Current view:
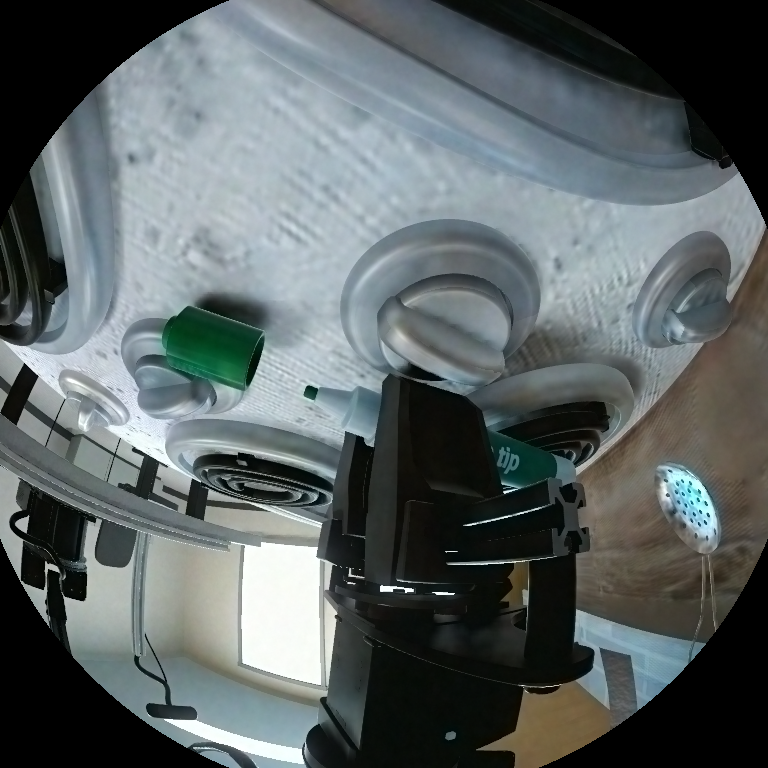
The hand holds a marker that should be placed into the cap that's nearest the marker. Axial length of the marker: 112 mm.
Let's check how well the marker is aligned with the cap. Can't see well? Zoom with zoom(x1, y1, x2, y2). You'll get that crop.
zoom(170, 300, 380, 510)
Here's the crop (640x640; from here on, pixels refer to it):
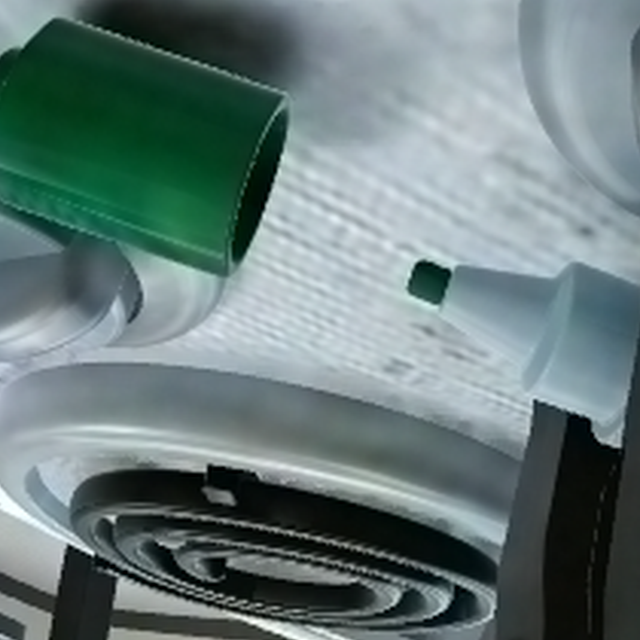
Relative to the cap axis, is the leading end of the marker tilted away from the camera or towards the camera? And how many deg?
2° away
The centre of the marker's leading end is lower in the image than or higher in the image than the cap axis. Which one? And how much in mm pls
3.3 mm lower
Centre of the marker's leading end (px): [410, 275]
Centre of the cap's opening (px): [259, 186]
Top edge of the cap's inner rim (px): [286, 110]
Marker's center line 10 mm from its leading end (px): [511, 313]
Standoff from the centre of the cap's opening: 15.4 mm
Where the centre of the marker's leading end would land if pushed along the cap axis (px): [253, 223]
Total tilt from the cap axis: 4°
